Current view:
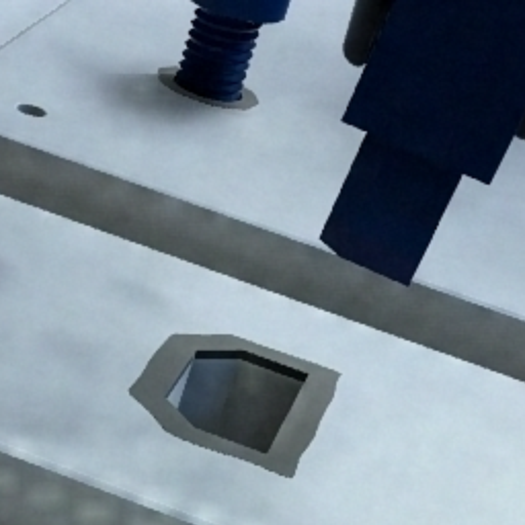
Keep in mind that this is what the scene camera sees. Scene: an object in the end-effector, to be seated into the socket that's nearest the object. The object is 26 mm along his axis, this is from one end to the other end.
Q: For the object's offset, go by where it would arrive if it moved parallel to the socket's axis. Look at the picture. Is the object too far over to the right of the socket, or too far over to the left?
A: right
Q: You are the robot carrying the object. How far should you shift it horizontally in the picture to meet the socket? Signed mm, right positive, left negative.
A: -7 mm
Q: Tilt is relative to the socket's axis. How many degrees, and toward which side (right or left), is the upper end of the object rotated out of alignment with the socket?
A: 5° to the right
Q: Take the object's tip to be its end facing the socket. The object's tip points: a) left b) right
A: a
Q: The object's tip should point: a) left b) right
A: b
